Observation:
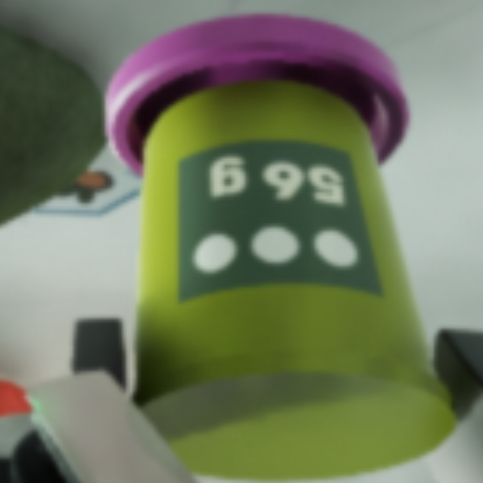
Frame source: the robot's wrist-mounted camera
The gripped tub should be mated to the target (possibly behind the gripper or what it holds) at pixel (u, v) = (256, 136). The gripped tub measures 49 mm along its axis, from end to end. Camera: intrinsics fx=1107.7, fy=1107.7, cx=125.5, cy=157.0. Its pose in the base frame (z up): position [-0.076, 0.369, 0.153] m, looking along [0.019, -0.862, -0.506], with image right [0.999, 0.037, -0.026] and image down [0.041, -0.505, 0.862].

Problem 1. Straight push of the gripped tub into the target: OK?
No. Tilt the gripped tub's tail end 2° away from the camera, pivoting on its leading end. Then slide it straight in.
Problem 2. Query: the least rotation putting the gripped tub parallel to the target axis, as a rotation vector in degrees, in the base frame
[2, -1, 0]
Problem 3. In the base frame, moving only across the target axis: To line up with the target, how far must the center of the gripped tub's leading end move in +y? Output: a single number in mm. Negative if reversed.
0.3
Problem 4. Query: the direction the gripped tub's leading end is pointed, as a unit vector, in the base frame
[-0.01, -0.04, -1.00]
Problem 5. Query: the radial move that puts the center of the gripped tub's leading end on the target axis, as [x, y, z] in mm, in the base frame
[0.0, 0.3, 0.0]
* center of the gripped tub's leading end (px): [256, 143]
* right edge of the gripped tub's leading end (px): [369, 137]
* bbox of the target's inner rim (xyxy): [129, 62, 385, 197]
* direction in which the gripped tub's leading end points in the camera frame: [0.01, -0.84, 0.54]
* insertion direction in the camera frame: [0.03, -0.86, 0.51]
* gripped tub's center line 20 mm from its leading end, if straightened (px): [260, 252]
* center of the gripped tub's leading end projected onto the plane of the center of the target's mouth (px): [255, 137]
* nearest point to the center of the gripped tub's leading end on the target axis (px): [256, 143]
